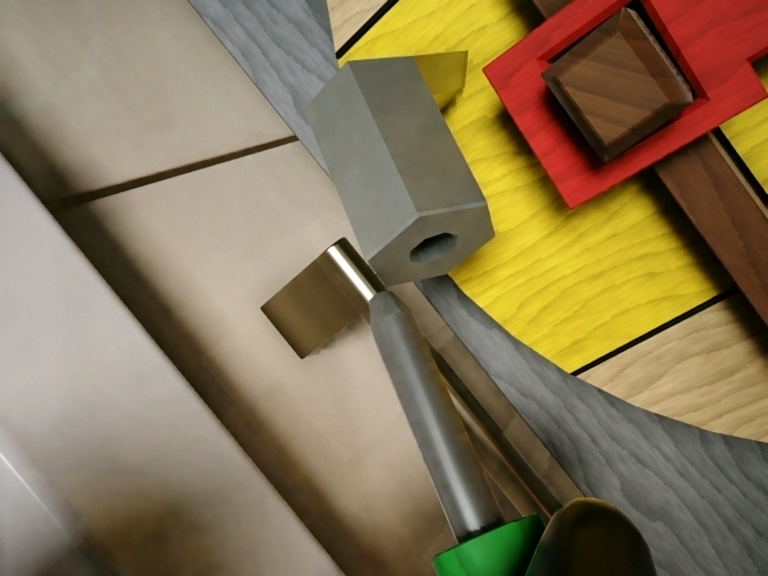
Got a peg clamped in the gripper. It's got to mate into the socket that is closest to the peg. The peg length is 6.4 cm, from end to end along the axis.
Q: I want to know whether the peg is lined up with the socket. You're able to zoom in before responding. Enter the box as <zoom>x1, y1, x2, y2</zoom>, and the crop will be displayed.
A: <zoom>280, 200, 560, 480</zoom>
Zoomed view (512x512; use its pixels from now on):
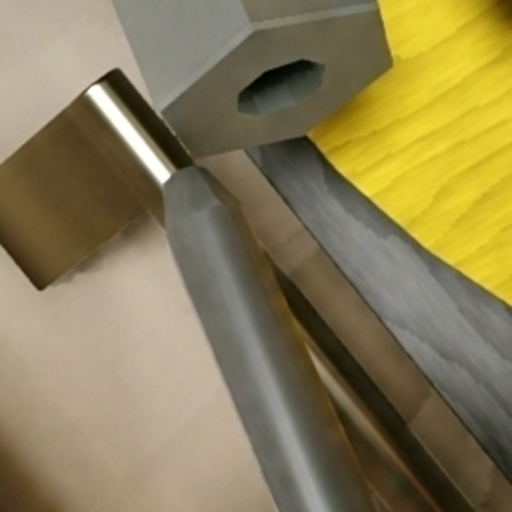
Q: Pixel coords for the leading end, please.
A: x=183, y=176
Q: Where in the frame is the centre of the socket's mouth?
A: x=281, y=88
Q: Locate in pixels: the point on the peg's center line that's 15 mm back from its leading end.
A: x=249, y=331
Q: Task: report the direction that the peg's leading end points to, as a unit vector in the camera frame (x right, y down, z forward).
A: [-0.36, -0.84, 0.41]
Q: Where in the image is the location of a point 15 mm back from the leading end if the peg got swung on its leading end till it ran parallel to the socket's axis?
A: x=246, y=332
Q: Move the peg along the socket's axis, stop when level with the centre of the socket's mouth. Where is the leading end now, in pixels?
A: x=175, y=157
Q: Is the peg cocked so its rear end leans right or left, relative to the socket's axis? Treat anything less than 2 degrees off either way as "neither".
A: neither
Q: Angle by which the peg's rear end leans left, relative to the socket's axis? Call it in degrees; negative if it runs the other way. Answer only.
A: -0.9
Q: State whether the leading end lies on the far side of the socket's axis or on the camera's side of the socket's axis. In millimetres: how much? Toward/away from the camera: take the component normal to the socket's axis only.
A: 4 mm to the far side
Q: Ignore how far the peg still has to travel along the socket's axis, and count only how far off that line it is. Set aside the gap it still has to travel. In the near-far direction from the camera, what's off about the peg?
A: It's too far from the camera.
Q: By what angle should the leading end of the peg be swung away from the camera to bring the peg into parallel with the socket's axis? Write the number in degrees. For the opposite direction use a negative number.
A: +0.4
